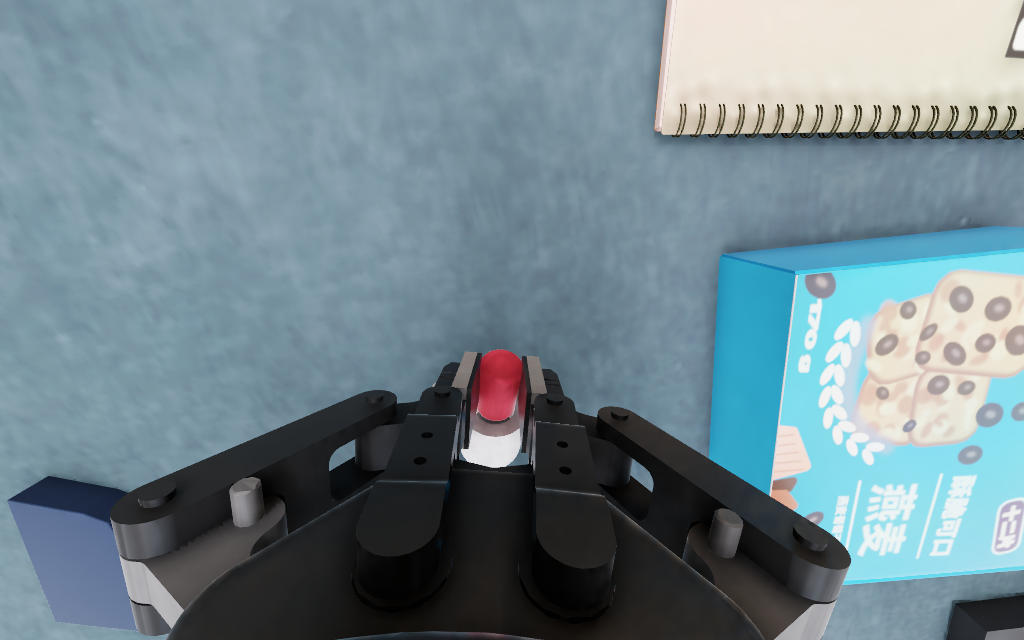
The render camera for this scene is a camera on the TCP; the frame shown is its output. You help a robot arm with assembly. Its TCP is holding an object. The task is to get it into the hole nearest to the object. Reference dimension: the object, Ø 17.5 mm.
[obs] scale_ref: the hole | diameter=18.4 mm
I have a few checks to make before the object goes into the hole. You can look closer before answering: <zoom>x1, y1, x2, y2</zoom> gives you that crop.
<zoom>440, 340, 560, 460</zoom>
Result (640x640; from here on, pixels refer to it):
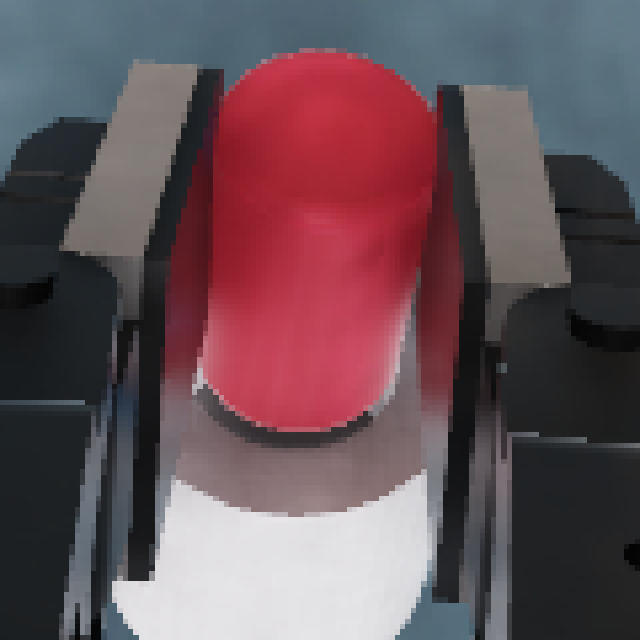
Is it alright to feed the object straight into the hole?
Yes. It's lined up and straight, so slide it straight in.
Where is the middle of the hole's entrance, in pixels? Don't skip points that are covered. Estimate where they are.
[291, 354]
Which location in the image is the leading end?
[295, 348]
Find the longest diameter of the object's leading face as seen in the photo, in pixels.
207
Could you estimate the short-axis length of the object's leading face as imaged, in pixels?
174
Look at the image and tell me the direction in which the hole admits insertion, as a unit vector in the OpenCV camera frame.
[-0.11, 0.73, 0.68]
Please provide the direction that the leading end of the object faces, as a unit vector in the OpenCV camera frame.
[-0.12, 0.73, 0.68]
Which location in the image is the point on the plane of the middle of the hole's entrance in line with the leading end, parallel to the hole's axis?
[294, 356]
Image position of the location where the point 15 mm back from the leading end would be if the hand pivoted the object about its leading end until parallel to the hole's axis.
[311, 240]
